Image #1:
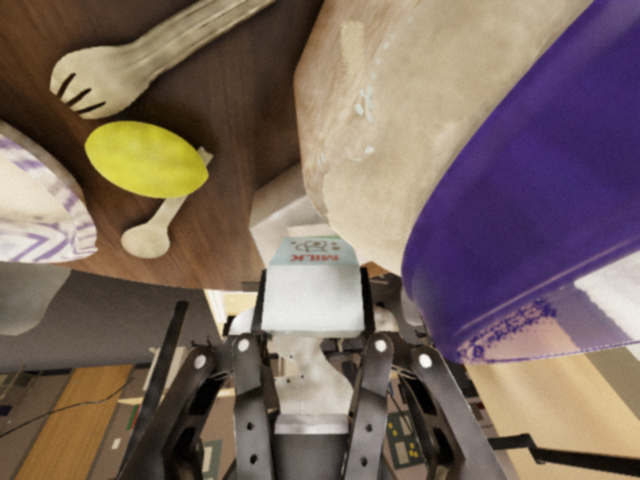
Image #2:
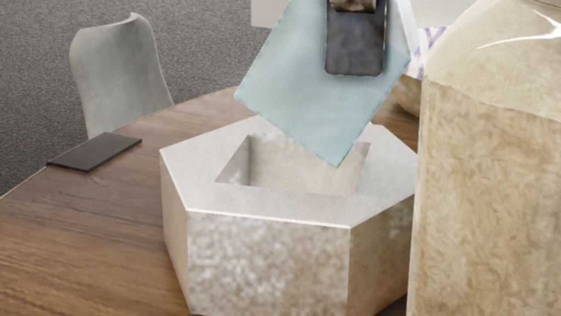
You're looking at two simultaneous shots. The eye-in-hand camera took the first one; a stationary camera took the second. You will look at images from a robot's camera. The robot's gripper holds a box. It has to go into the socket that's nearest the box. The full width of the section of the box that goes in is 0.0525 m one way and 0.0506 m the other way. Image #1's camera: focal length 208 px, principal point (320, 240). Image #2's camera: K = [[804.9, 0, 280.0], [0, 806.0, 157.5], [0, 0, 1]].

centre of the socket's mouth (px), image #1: (320, 246)
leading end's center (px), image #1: (317, 264)
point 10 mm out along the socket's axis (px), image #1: (321, 255)
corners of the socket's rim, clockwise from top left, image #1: (281, 227), (355, 220), (350, 261), (291, 268)
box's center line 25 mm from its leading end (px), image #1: (316, 279)
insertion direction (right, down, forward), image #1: [-0.11, -0.75, 0.65]
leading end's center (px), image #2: (294, 120)
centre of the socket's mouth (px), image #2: (296, 161)
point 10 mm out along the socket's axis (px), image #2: (296, 139)
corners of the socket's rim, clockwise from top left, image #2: (249, 131), (371, 142), (352, 197), (212, 182)
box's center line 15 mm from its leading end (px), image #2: (313, 91)
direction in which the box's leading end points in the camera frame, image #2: [-0.52, 0.78, 0.34]
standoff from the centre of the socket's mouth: 16.8 mm
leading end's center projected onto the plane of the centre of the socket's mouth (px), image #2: (294, 157)
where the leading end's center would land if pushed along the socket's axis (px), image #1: (315, 248)
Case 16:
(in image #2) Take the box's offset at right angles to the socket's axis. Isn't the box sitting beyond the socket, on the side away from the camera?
Yes
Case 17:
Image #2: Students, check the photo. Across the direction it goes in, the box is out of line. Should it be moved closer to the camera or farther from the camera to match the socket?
Closer
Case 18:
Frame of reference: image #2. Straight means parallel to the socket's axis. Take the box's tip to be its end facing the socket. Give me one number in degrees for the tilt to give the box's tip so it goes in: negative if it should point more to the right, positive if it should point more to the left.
-31°
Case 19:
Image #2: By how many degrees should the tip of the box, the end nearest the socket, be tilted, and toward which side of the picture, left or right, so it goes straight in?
31° to the right
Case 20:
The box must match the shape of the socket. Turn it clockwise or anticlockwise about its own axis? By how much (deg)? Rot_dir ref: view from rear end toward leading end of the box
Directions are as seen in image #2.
anticlockwise, 1°
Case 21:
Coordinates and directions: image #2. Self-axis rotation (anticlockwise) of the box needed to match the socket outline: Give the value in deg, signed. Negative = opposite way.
1
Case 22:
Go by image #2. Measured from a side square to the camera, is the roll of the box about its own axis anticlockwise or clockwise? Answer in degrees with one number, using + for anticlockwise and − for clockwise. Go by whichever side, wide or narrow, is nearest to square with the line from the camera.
-2
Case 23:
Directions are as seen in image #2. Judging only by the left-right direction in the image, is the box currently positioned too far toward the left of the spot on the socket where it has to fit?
Yes
